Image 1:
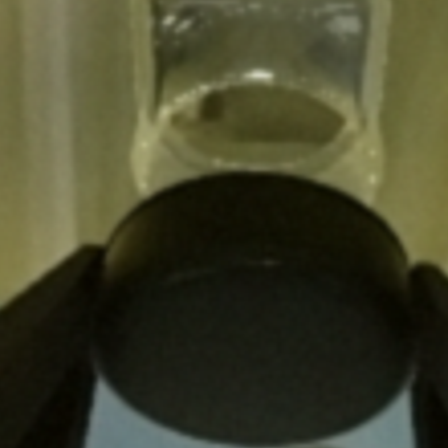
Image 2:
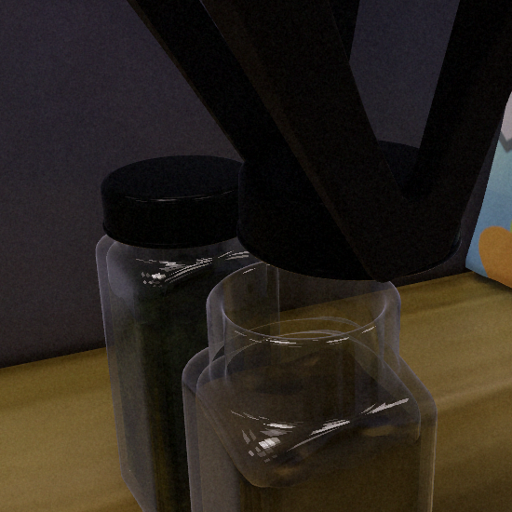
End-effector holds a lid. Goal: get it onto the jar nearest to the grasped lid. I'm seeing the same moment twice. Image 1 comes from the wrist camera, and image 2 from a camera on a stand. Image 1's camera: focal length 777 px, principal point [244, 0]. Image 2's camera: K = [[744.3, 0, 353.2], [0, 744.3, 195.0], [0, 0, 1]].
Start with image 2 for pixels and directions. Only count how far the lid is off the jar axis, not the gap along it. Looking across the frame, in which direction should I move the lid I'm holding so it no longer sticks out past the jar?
To the left.

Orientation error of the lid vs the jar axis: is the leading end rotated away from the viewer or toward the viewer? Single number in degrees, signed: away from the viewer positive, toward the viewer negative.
1

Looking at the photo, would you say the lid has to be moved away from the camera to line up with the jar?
No

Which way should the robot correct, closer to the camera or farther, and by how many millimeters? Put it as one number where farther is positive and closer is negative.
-5 mm

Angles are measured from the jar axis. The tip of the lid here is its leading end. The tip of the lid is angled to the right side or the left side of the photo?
It is angled to the left side.

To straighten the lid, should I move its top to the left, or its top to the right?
Top to the left
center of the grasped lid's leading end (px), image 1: [255, 279]
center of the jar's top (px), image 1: [257, 172]
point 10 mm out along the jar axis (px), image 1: [256, 224]
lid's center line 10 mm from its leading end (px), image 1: [252, 343]
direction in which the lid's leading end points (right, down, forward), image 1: [0.04, -0.54, 0.84]
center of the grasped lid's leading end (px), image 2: [349, 231]
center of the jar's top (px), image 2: [304, 293]
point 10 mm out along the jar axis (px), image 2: [303, 246]
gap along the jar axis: 11 mm
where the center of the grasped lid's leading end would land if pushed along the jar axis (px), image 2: [348, 283]
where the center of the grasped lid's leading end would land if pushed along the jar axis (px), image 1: [256, 219]

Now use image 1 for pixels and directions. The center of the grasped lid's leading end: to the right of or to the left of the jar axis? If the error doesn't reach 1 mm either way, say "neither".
neither
